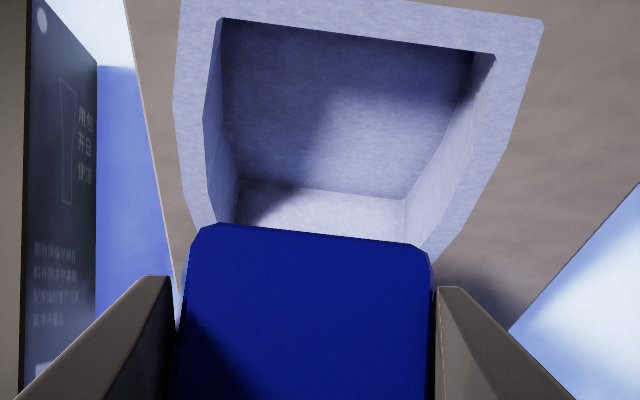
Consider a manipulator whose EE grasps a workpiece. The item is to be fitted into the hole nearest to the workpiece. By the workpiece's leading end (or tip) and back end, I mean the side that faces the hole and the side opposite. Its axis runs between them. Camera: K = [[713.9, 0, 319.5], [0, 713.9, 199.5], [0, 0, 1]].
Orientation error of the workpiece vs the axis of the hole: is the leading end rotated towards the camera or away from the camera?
towards
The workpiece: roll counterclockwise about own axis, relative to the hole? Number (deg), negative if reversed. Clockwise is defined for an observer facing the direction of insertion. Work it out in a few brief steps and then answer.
Across its leading end, its midline runs from [195, 256] to [400, 278]
Matched to the hole, that would run from [195, 256] to [401, 278]
So it's rolled about 2° clockwise
Answer: -2
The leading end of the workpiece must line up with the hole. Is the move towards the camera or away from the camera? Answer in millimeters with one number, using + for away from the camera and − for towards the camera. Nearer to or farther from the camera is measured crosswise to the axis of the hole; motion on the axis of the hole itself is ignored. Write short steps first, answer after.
Leading end at [298, 267], hole at [331, 174]
Gap along the axis ≈ 9.4 mm
Pushed straight in, it lands at [305, 211]
Its miss has a component of 39.8 px away from the camera
Scale that way ≈ 3.67 px/mm
Offset = 39.8 / 3.67 = 10.8 mm
Answer: -10.8
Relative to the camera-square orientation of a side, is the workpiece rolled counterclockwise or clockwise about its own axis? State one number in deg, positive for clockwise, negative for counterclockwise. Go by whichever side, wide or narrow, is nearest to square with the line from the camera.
4
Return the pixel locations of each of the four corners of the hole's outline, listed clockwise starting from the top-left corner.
[194, 13], [520, 57], [415, 272], [211, 247]
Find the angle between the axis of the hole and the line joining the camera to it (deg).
56 degrees
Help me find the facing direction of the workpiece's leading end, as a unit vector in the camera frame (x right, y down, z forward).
[0.09, -0.96, 0.26]
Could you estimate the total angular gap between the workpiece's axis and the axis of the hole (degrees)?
16 degrees
